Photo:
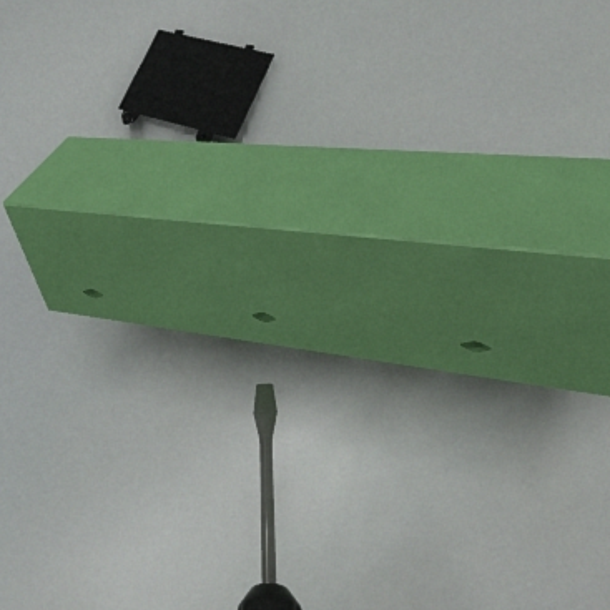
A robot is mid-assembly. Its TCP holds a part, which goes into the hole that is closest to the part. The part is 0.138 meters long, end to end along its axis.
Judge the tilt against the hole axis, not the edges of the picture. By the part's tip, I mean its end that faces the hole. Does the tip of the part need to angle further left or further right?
Further right

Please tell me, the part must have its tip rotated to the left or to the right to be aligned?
To the right.

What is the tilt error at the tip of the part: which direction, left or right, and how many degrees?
Left, 17°

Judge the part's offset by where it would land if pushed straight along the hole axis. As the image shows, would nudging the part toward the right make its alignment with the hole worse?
Yes

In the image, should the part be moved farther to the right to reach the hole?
No
